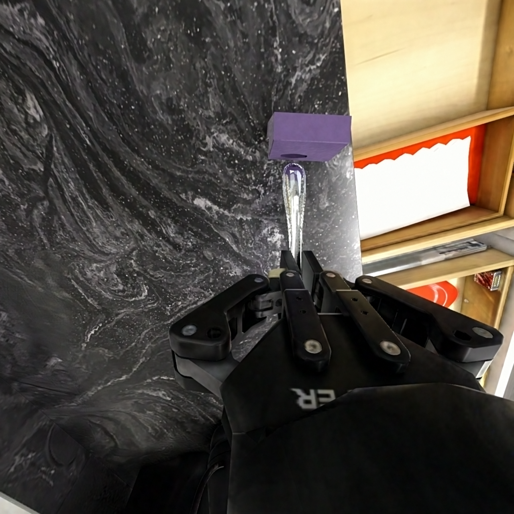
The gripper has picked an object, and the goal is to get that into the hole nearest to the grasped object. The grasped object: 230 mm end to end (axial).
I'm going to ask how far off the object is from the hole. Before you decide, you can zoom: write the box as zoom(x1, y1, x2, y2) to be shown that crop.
zoom(250, 130, 370, 250)
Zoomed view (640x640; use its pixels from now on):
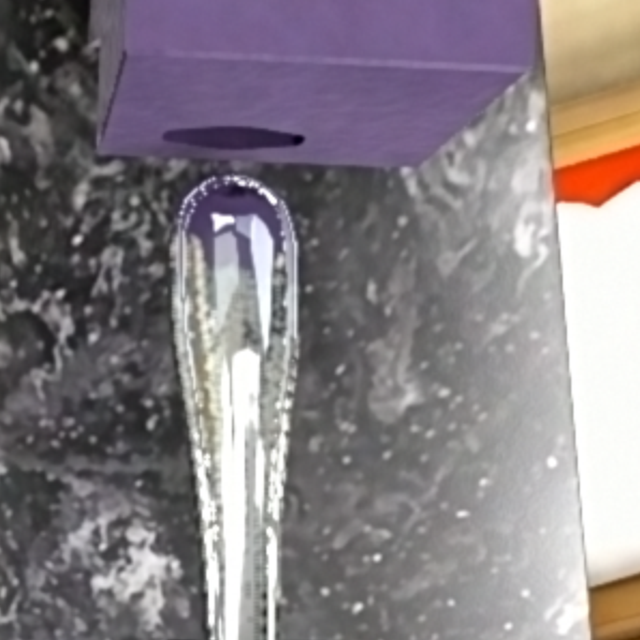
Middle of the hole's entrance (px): (233, 138)
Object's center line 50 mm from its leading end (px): (240, 475)
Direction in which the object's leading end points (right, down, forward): [0.01, -0.98, 0.21]
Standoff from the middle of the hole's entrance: 6 mm
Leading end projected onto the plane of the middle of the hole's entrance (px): (232, 137)
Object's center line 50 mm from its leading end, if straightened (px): (216, 497)

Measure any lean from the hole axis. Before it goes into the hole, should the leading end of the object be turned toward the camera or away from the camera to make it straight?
toward

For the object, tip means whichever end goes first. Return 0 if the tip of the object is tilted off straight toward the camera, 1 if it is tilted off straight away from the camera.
1
